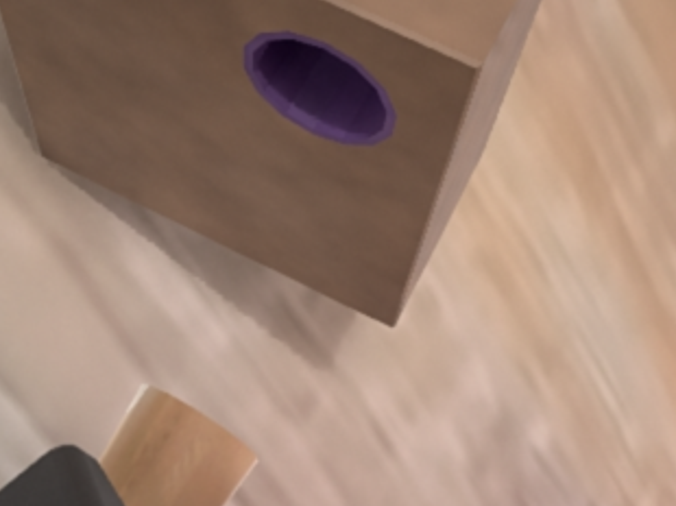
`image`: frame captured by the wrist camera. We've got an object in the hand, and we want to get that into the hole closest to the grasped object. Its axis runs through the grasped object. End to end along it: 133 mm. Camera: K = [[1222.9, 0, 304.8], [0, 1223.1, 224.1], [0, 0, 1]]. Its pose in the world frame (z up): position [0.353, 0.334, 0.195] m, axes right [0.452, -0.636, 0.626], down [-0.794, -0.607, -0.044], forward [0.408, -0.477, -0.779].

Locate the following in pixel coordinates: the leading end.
(200, 422)

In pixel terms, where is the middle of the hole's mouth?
(318, 91)

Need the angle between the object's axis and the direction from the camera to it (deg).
83

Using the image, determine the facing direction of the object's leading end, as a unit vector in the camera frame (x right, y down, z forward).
[0.53, -0.80, 0.29]

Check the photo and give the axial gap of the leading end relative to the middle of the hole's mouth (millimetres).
34.3

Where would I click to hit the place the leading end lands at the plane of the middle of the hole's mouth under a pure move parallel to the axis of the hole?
(371, 120)

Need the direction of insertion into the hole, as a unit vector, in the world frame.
[1.00, 0.00, 0.00]

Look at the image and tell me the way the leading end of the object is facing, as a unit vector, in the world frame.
[0.99, 0.01, 0.13]

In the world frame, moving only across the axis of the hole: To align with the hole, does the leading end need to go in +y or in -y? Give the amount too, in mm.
5.0 mm +y

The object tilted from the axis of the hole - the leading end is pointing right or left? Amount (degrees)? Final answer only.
3 degrees right

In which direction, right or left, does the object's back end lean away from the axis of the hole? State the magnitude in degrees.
3 degrees left

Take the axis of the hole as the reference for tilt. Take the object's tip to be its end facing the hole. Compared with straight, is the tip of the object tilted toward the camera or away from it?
The tip is tilted 7° toward the camera.

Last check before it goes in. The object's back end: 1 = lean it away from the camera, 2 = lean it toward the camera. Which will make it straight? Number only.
2

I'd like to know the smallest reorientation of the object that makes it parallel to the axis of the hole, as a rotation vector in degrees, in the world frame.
[0, 8, -1]

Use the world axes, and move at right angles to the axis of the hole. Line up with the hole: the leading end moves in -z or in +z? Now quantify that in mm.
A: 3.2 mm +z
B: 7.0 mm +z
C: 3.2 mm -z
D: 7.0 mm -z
C
